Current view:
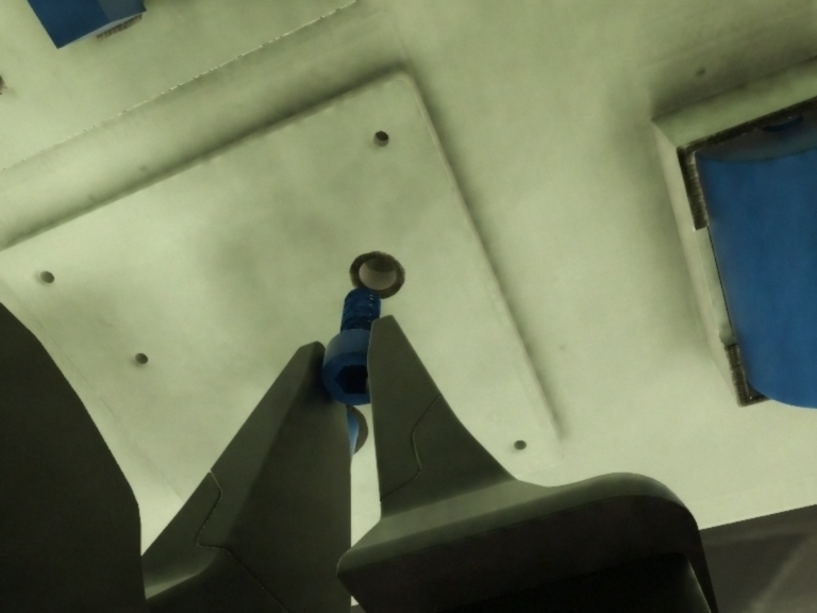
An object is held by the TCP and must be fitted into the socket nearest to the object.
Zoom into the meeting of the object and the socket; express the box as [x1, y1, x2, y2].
[290, 250, 450, 410]
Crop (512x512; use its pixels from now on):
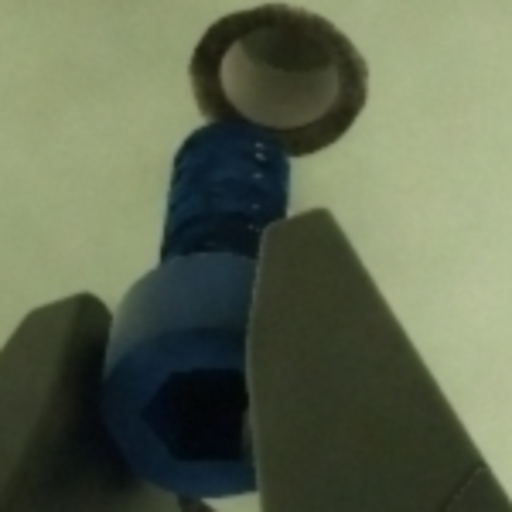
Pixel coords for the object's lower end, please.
(232, 167)
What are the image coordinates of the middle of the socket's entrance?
(278, 81)
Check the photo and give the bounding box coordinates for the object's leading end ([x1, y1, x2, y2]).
[173, 116, 290, 216]
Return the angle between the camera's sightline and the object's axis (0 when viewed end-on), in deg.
31 degrees
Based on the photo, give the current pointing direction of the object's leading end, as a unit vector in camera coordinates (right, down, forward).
[-0.01, -0.51, 0.86]
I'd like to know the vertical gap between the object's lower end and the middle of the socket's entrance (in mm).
13.0 mm
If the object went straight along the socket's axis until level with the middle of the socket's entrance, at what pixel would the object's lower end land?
(254, 77)
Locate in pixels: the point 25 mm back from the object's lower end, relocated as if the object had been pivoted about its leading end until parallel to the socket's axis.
(176, 384)
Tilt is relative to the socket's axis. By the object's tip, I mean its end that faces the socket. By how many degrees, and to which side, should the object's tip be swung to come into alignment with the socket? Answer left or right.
4 degrees, right
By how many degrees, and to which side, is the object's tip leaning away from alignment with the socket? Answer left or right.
4 degrees, left
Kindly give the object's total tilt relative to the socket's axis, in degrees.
4 degrees
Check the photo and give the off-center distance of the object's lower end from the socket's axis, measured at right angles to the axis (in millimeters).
1.8 mm
